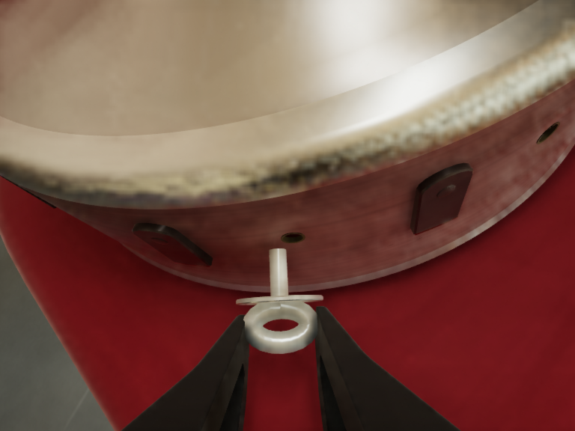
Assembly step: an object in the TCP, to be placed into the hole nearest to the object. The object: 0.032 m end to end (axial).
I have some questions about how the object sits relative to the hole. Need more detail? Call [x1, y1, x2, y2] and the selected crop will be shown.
[200, 200, 370, 370]
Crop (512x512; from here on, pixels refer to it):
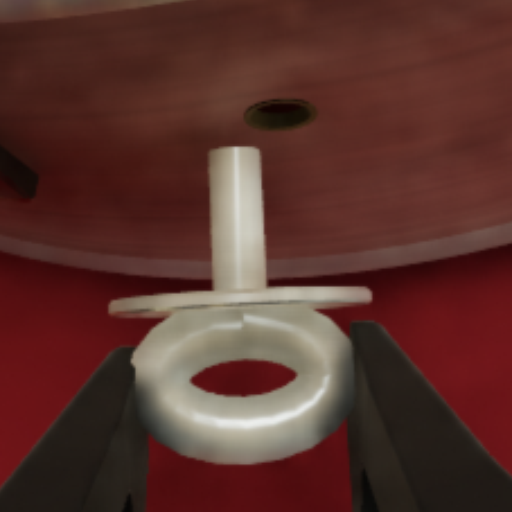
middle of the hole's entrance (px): (280, 117)
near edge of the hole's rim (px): (280, 104)
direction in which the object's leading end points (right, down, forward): [-0.05, -0.96, 0.27]
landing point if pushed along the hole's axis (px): (232, 128)
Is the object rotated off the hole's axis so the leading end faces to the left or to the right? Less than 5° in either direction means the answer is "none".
none
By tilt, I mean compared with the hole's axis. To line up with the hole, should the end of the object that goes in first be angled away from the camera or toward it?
away
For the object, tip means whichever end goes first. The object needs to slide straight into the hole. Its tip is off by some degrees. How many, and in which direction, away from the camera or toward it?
12 degrees, toward the camera.
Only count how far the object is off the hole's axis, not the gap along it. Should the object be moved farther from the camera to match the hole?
No
